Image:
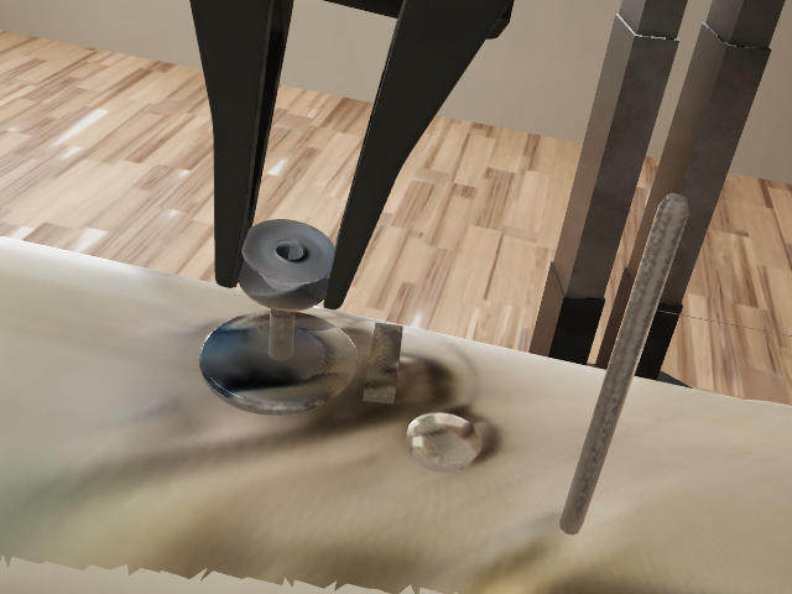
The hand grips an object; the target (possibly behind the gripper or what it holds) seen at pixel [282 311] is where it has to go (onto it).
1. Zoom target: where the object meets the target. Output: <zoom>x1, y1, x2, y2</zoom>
<zoom>210, 200, 350, 340</zoom>
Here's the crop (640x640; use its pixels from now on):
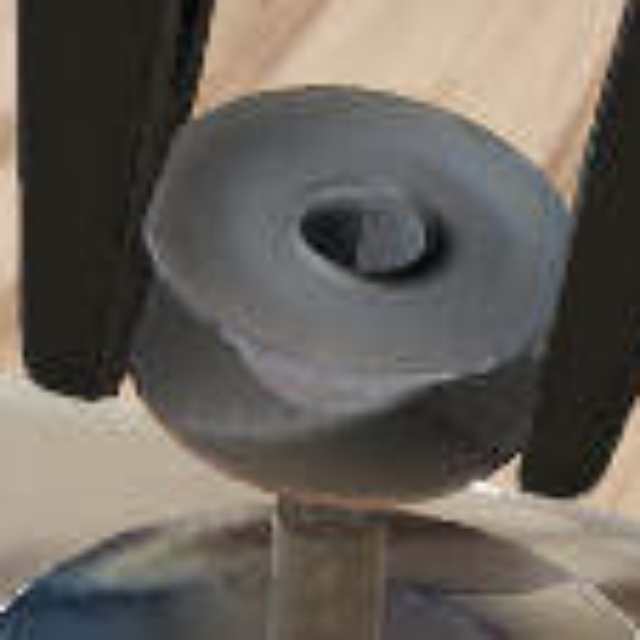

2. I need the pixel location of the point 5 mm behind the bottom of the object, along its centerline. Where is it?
(352, 280)

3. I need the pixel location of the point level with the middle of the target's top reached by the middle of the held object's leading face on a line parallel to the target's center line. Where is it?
(330, 499)

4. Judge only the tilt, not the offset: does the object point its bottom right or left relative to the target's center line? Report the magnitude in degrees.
6 degrees left

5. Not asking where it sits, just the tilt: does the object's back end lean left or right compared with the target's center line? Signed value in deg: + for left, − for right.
-6

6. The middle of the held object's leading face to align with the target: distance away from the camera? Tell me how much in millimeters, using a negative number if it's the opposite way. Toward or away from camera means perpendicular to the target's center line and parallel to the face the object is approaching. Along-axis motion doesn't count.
-1

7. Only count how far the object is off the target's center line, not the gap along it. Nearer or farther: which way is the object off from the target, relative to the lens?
Farther

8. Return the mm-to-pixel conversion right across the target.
20.2

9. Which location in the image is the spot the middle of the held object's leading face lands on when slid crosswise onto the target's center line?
(337, 366)

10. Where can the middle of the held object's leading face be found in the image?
(337, 356)

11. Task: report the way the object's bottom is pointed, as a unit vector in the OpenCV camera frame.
[-0.22, 0.71, 0.66]

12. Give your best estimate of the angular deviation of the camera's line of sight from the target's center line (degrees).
55

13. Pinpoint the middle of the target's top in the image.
(330, 509)

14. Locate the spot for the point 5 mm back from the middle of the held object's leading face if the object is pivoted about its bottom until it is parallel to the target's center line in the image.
(342, 269)

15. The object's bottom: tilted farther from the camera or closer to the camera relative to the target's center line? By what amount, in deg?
10 degrees farther

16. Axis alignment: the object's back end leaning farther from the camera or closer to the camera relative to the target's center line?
closer
